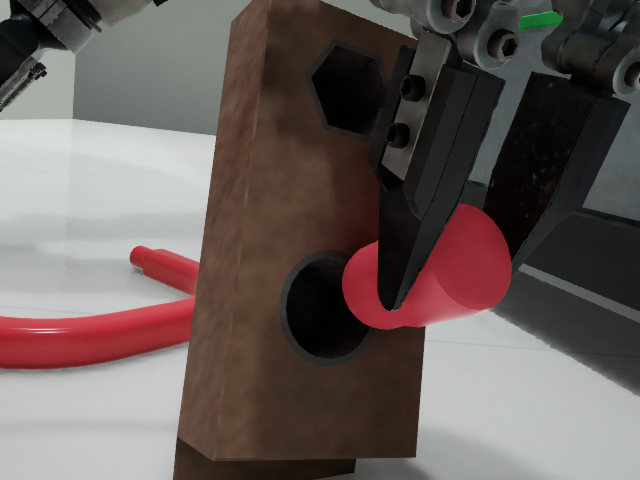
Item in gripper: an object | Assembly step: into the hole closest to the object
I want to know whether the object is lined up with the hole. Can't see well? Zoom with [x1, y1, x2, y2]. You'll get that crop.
[170, 130, 520, 480]
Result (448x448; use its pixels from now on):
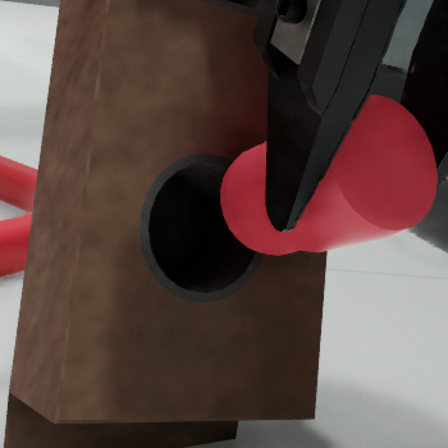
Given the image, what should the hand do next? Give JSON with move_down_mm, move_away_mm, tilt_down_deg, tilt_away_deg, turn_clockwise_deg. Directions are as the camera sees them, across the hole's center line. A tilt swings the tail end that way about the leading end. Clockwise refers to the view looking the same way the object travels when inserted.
{"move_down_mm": 5.8, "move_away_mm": -13.5, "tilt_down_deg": 10, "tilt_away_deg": 1, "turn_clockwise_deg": 0}
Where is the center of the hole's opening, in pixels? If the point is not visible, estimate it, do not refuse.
(206, 227)
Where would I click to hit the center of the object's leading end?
(264, 202)
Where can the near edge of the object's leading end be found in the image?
(220, 201)
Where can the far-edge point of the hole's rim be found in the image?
(259, 227)
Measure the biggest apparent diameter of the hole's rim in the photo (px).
130 px
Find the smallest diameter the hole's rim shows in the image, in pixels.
111 px
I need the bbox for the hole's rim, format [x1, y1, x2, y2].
[148, 162, 259, 293]
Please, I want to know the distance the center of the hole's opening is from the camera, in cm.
17.4 cm
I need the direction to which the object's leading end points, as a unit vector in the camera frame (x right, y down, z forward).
[-0.48, 0.26, 0.84]
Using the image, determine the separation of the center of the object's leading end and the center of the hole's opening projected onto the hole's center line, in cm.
0.33 cm
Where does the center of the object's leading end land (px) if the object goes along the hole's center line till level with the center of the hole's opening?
(256, 202)
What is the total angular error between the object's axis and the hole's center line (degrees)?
10°
